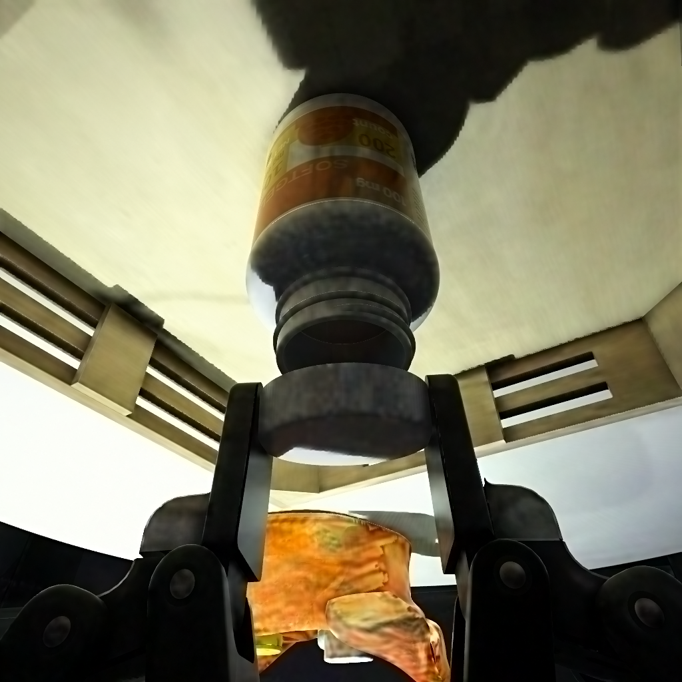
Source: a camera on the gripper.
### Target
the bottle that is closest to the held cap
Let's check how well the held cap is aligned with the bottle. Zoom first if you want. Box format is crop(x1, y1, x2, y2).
crop(200, 280, 430, 510)
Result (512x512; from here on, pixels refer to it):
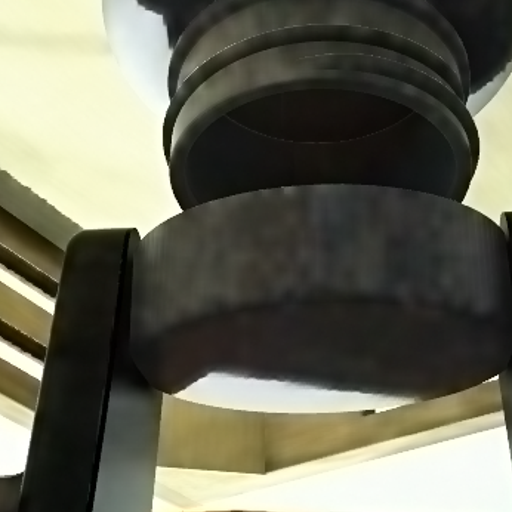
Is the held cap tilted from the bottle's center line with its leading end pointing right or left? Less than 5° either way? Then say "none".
none
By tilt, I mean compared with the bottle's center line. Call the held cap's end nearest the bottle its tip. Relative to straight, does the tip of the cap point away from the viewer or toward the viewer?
toward
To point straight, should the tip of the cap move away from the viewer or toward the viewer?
away
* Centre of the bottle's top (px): (320, 183)
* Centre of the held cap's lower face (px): (321, 265)
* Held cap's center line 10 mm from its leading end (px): (324, 356)
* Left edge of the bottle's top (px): (168, 185)
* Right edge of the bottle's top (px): (473, 180)
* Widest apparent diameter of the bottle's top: 303 px
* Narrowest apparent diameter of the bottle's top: 188 px
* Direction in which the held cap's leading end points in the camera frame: [-0.03, -0.88, 0.48]
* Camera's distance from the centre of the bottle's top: 12.1 cm
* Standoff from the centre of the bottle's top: 12 mm
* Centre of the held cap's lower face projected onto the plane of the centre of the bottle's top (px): (319, 181)
